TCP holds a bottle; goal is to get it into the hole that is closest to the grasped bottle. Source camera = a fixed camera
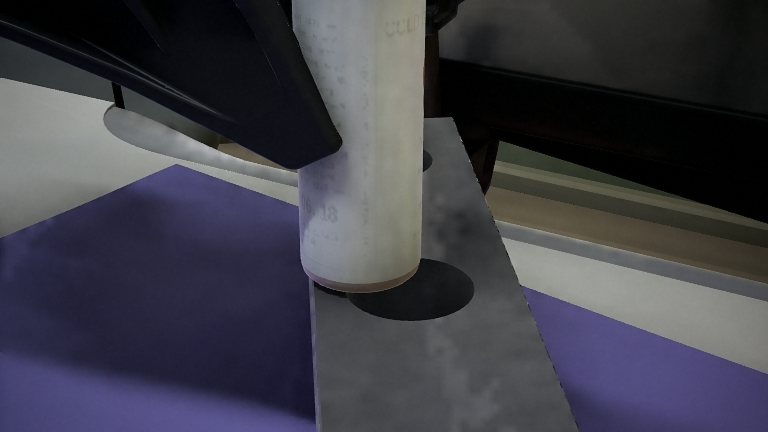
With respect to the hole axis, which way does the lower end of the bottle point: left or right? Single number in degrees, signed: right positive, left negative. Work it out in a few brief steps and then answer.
Lower end at (360, 267)
50 mm back along its center line: (359, 22)
If it were straight, that would be at (357, 22)
The difference has a component of 1.8 px right
At about 5.56 px/mm, that's 1.8 / 5.56 = 0.3 mm
Its tail end leans asin(0.3 / 50) = 0° that way
So: 0
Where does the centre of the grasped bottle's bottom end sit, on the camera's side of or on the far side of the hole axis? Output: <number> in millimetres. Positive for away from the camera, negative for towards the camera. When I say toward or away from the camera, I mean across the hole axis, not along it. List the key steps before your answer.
Lower end at (360, 267), hole at (409, 287)
Gap along the axis ≈ 0.7 mm
Pushed straight in, it lands at (360, 270)
Its miss has a component of 16.9 px away from the camera
Scale that way ≈ 2.45 px/mm
Offset = 16.9 / 2.45 = 6.9 mm
So: 6.9
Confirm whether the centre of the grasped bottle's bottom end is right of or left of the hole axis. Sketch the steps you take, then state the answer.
Lower end at (360, 267), hole at (409, 287)
Gap along the axis ≈ 0.7 mm
Pushed straight in, it lands at (360, 270)
Its miss has a component of 48.8 px left
Scale that way ≈ 5.08 px/mm
Offset = 48.8 / 5.08 = 9.6 mm
So: left
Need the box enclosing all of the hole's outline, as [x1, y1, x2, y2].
[345, 257, 474, 320]
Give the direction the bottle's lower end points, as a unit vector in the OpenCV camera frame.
[0.00, 0.90, 0.43]
